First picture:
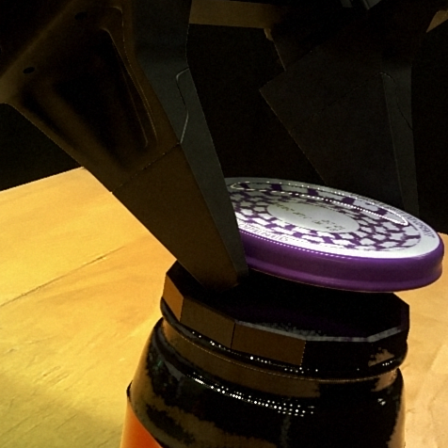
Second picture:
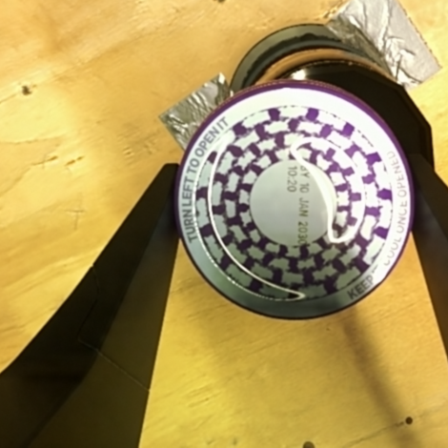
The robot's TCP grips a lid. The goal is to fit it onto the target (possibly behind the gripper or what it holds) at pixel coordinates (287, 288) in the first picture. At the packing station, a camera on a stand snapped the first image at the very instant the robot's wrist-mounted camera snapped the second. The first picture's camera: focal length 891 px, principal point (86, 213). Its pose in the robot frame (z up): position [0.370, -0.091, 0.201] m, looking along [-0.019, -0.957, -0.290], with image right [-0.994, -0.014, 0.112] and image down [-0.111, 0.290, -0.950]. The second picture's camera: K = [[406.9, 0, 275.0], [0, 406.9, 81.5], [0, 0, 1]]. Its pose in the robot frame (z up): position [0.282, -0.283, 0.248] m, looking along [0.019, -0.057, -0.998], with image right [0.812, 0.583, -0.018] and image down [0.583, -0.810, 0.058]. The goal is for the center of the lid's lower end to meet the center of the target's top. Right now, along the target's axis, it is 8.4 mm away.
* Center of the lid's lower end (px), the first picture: (307, 240)
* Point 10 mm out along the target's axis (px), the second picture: (342, 170)
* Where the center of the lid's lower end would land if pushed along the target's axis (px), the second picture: (292, 186)
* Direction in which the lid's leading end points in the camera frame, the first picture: [-0.13, 0.94, 0.30]
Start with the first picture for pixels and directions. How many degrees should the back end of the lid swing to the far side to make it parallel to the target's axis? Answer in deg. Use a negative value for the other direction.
0
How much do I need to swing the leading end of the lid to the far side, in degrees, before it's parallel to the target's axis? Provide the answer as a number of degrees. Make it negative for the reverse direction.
0
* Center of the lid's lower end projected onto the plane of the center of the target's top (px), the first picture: (301, 270)
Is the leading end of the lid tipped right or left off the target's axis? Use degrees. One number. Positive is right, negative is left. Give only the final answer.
-1
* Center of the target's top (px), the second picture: (338, 161)
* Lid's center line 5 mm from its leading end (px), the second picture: (293, 201)
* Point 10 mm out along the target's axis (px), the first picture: (294, 251)
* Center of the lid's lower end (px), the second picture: (292, 195)
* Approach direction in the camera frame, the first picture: [-0.11, 0.95, 0.29]
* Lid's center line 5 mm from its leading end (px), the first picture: (311, 223)
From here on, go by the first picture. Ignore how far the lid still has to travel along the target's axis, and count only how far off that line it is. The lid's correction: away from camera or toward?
Toward the camera.
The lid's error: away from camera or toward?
Away from the camera.
